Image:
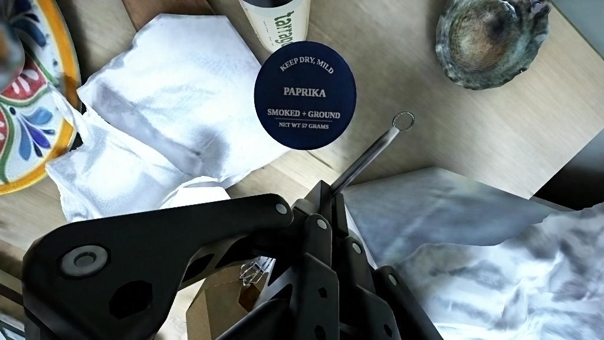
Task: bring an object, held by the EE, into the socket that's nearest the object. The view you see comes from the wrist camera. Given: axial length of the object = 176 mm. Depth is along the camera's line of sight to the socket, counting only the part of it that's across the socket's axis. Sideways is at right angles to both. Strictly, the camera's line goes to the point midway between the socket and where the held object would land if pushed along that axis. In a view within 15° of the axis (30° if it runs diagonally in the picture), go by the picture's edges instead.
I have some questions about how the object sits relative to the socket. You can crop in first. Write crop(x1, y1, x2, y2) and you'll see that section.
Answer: crop(220, 220, 320, 320)
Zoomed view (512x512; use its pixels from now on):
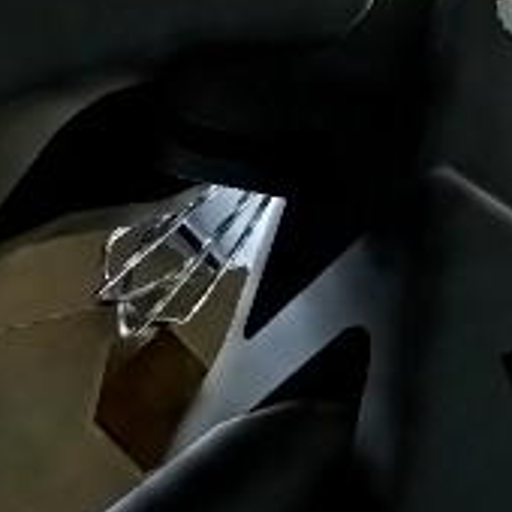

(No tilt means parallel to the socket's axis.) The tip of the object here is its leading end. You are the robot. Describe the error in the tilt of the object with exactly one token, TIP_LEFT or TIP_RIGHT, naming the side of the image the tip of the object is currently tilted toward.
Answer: TIP_LEFT

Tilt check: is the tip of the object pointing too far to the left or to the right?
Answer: left

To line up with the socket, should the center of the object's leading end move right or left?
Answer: Right

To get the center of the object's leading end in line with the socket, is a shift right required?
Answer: Yes

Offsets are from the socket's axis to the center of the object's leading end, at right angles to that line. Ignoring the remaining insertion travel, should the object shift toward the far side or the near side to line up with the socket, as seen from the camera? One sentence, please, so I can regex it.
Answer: It should shift toward the near side.

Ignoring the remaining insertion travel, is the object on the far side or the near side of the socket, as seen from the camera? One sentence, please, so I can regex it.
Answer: It is on the far side.

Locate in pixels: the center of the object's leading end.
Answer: (120, 305)

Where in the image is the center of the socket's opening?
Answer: (156, 395)

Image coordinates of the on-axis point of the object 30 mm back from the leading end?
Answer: (206, 220)

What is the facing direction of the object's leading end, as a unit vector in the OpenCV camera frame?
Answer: [-0.58, 0.69, 0.44]

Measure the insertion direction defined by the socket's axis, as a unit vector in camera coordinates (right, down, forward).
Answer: [-0.57, 0.71, 0.42]

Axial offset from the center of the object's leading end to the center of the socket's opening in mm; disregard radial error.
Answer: 5 mm

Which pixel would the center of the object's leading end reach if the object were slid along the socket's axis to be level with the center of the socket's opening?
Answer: (107, 319)
